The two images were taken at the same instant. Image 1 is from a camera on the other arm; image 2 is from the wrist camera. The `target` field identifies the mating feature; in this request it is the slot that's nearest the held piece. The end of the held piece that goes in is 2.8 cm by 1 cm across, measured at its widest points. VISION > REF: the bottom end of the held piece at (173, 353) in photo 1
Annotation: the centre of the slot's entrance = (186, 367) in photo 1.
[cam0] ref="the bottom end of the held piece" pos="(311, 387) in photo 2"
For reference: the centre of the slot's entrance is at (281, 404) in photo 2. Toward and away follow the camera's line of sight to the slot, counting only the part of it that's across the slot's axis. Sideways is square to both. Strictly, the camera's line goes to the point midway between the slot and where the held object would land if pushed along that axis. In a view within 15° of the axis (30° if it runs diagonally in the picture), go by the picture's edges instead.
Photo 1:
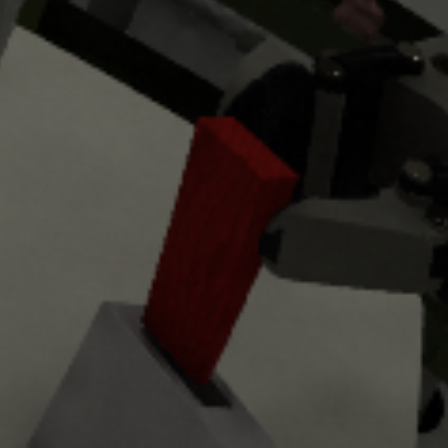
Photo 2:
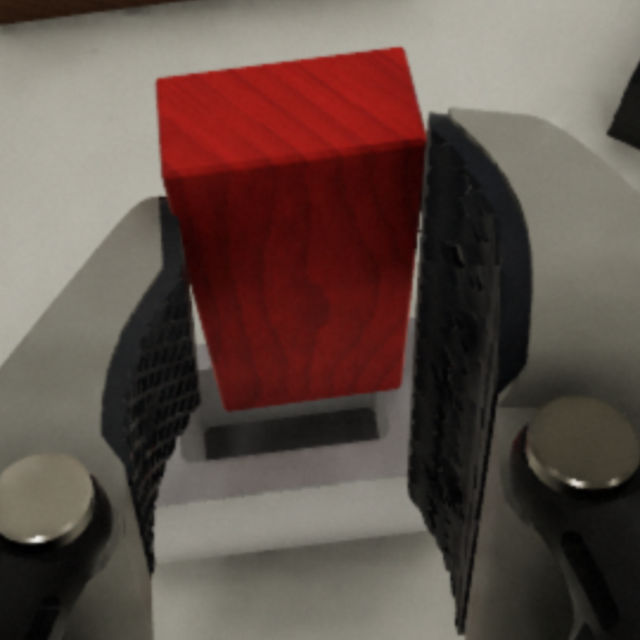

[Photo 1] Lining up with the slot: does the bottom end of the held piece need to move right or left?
Right

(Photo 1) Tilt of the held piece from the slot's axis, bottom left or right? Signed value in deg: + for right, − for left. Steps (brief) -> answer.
Bottom at (173, 353)
50 mm back along its center line: (228, 203)
If it were straight, that would be at (251, 207)
The difference has a component of 21.8 px left
At about 3.83 px/mm, that's 21.8 / 3.83 = 5.7 mm
Its rear end leans asin(5.7 / 50) = 7° that way, so its bottom points right
Answer: +7

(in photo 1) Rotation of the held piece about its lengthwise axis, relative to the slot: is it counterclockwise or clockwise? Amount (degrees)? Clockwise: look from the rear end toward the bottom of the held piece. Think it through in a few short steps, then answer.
Across its bottom, its midline runs from (144, 321) to (202, 386)
Matched to the slot, that would run from (145, 321) to (202, 386)
So it's rolled about 1° counterclockwise
Answer: Counterclockwise, 1 degree

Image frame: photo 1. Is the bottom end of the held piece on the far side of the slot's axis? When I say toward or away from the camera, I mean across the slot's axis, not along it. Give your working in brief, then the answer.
Photo 1: bottom at (173, 353), slot at (186, 367)
Photo 2: bottom at (311, 387), slot at (281, 404)
Let g be the gap along the axis, d the offset away from photo 1's camera, and s the offset to the right in photo 1
s ≈ -5.2 mm
In photo 1 it looks 1.4 mm out along the axis: 0.91 g + 0.41 d = 1.4
In photo 2 it looks 1.5 mm out along the axis: 0.27 g - 0.85 d - 0.46 s = 1.5
Solving: g = 0.9 mm, d = 1.3 mm
Answer: Yes

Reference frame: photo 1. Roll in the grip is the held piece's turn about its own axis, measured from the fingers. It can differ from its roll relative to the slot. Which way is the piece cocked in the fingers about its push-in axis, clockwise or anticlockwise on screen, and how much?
anticlockwise, 6°
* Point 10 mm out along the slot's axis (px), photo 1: (202, 339)
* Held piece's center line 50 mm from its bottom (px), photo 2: (295, 203)
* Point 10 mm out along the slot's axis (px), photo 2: (276, 387)
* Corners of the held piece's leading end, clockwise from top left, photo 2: (221, 383), (396, 360), (402, 390), (224, 414)
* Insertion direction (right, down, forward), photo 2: [0.07, 0.45, 0.89]
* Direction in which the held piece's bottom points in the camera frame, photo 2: [0.07, 0.60, 0.80]
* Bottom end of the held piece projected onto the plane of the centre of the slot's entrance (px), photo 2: (311, 388)
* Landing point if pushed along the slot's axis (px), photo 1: (172, 355)
